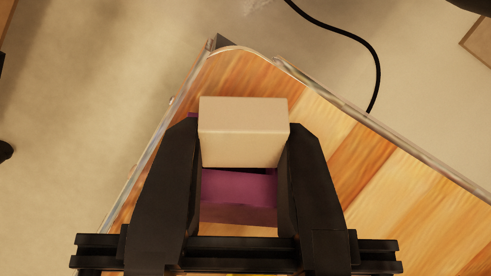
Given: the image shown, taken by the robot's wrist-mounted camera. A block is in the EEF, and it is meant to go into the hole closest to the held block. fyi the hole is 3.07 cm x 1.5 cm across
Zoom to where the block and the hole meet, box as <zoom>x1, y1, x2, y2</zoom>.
<zoom>170, 80, 300, 210</zoom>
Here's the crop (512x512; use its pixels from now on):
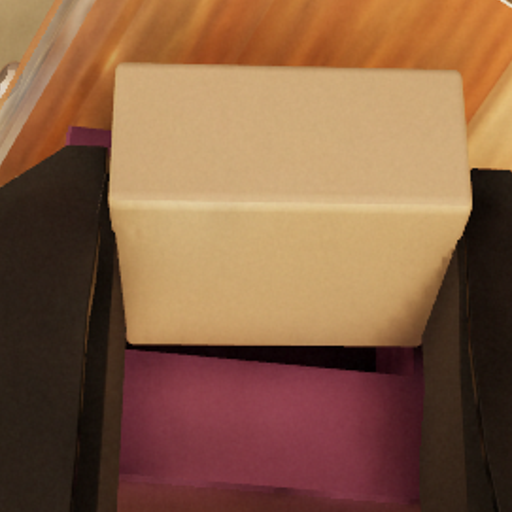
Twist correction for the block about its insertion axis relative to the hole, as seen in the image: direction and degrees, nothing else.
clockwise 3°
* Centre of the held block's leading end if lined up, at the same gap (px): (273, 286)
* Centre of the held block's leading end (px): (274, 285)
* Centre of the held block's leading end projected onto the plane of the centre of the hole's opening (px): (270, 298)
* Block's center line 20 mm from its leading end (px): (284, 194)
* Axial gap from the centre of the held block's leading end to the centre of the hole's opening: 0.27 cm
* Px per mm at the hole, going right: 9.5
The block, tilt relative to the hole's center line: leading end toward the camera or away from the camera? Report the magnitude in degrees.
Away, 8°
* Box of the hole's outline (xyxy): [117, 224, 413, 376]
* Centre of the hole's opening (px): (270, 299)
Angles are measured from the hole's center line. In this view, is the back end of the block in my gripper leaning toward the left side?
Yes
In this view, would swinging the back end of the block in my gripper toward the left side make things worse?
Yes
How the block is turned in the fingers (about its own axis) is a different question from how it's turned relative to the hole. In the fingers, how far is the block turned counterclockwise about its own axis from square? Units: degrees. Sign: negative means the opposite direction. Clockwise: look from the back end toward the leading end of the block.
1
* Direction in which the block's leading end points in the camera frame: [-0.06, 0.45, 0.89]
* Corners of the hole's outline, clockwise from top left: (131, 224), (410, 254), (413, 376), (117, 348)
